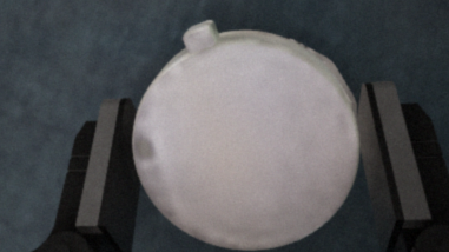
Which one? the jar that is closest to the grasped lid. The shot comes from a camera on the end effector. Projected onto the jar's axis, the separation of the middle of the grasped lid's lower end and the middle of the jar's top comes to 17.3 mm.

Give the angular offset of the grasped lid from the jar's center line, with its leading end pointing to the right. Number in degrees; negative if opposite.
0

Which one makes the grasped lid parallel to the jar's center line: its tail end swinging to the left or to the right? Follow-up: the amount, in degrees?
0°

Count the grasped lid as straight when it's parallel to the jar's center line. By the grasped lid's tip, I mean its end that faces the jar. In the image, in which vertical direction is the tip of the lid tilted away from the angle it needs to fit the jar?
Up

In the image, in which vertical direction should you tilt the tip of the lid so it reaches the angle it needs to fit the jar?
Down

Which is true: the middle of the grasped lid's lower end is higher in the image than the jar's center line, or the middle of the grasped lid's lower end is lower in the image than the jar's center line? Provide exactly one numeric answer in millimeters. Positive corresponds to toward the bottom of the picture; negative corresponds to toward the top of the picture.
-1
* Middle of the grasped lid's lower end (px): (244, 131)
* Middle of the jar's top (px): (266, 124)
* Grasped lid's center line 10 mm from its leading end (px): (242, 147)
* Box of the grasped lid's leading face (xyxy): [144, 29, 351, 222]
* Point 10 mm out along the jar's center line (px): (266, 129)
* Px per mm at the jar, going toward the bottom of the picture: 3.4
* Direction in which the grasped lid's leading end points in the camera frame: [0.15, -0.27, 0.95]
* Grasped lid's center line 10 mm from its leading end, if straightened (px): (242, 138)
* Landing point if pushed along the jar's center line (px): (246, 122)
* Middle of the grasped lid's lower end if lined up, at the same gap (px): (266, 134)
